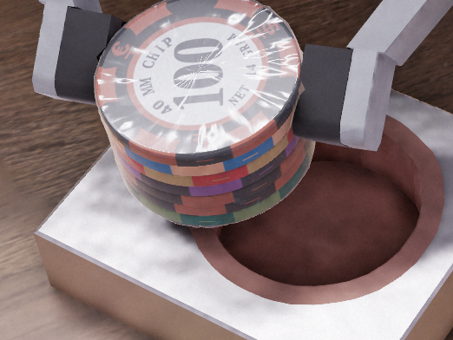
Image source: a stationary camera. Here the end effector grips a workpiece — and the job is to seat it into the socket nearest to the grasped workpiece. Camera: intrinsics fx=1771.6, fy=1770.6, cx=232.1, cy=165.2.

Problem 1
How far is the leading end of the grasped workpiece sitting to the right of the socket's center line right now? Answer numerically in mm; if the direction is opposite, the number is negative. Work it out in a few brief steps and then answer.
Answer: Bottom at (216, 146), socket at (315, 198)
Gap along the axis ≈ 8.7 mm
Pushed straight in, it lands at (221, 172)
Its miss has a component of 88.8 px left
Scale that way ≈ 4.84 px/mm
Offset = 88.8 / 4.84 = 18.3 mm
So: -18.3
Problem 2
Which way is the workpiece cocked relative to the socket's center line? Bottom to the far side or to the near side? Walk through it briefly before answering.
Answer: If it were straight, the workpiece would be seen about 40° from end-on
It's seen about 37° from end-on
Its tail end leans 40 - 37 = 3° to the near side, so its bottom points to the far side
So: far side
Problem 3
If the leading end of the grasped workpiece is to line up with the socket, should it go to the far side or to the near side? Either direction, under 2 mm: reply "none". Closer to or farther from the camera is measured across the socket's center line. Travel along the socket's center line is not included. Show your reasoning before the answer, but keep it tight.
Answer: Bottom at (216, 146), socket at (315, 198)
Gap along the axis ≈ 8.7 mm
Pushed straight in, it lands at (221, 172)
Its miss has a component of 39.9 px to the far side
Scale that way ≈ 3.77 px/mm
Offset = 39.9 / 3.77 = 10.6 mm
So: near side
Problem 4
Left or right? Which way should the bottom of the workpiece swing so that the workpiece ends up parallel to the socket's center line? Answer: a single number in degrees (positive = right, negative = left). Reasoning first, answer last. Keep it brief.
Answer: Bottom at (216, 146)
20 mm back along its center line: (201, 86)
If it were straight, that would be at (204, 81)
The difference has a component of 3.8 px left
At about 5.1 px/mm, that's 3.8 / 5.1 = 0.7 mm
Its tail end leans asin(0.7 / 20) = 2° that way, so its bottom points right
So: -2
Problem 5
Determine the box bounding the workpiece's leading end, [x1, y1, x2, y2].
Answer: [117, 67, 316, 230]
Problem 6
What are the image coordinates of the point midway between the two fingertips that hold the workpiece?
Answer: (202, 127)
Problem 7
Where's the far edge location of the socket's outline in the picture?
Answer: (301, 118)
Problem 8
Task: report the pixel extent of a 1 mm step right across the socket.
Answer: 4.9
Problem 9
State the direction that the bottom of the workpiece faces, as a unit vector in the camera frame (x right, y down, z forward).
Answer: [0.14, 0.58, 0.80]
